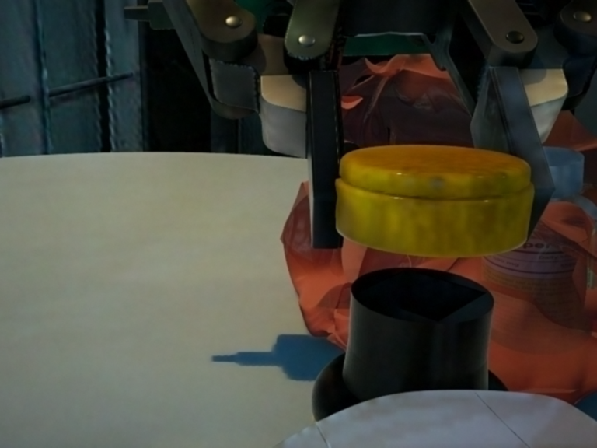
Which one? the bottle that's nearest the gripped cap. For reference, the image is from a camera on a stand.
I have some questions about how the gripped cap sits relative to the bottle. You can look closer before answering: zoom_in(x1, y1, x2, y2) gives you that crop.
zoom_in(280, 120, 530, 370)
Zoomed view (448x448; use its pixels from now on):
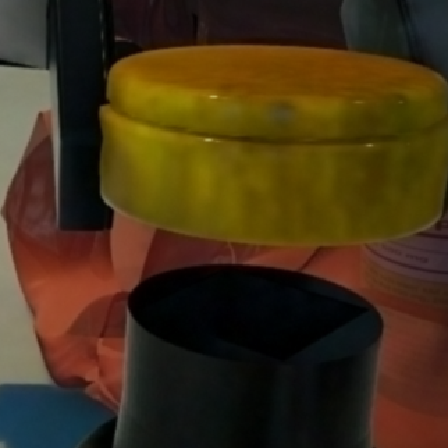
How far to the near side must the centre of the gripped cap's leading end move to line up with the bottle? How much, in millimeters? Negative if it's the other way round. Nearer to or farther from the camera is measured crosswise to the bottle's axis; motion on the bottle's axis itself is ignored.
-2.2
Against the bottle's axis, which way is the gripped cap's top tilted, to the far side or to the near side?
Far side
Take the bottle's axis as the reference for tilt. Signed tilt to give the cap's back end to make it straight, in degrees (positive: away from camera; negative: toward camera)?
-2°
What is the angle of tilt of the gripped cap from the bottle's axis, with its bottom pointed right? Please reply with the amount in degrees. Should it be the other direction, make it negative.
1
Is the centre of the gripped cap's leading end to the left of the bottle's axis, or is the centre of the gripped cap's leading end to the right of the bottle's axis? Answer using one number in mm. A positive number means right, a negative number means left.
0.5
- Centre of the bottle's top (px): [253, 308]
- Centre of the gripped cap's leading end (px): [267, 194]
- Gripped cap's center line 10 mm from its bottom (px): [272, 112]
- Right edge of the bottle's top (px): [384, 321]
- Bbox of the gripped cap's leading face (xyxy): [100, 154, 441, 246]
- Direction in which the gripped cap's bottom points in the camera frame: [-0.01, 0.96, 0.26]
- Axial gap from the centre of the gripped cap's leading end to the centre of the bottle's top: 15.8 mm
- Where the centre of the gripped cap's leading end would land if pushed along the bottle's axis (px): [257, 315]
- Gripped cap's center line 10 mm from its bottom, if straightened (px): [273, 113]
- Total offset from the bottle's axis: 2.2 mm
